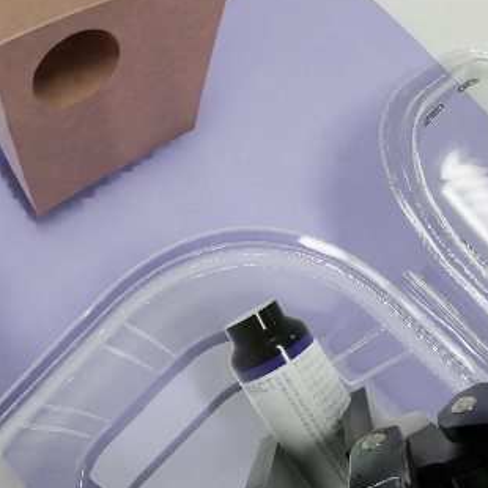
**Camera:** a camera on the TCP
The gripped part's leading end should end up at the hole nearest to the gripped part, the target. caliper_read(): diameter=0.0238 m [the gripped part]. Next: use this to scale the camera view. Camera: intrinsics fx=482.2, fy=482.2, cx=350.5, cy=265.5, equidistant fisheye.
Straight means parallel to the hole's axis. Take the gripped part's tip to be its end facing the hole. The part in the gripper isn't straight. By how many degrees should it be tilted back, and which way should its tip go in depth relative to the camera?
10.2°, tip away from the camera
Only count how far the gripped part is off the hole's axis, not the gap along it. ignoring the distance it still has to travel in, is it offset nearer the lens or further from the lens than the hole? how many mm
further from the lens, 20.7 mm
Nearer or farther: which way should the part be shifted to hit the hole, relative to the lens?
Nearer
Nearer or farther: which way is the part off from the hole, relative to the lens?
Farther
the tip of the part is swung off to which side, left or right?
right
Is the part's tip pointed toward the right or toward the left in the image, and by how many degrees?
Toward the right, 9.1°
